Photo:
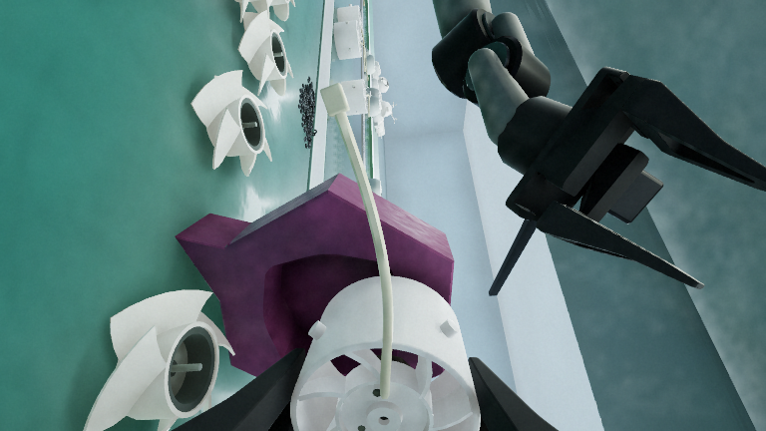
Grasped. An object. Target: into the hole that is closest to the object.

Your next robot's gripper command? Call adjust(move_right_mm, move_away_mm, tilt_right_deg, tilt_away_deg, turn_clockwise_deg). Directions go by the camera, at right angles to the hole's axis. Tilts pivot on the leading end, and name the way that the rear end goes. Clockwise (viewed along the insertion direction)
adjust(-20.7, -1.2, 1, 2, 0)
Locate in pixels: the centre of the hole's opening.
(333, 318)
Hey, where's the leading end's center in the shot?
(388, 339)
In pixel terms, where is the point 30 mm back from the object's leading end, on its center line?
(384, 410)
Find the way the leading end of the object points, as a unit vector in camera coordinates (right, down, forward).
[0.06, -0.31, 0.95]
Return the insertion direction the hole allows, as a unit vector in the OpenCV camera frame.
[0.04, -0.34, 0.94]
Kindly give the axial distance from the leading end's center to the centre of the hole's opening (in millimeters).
5.4 mm
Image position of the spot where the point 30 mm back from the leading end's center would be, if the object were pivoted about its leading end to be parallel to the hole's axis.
(386, 414)
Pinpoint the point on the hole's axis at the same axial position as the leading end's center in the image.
(331, 327)
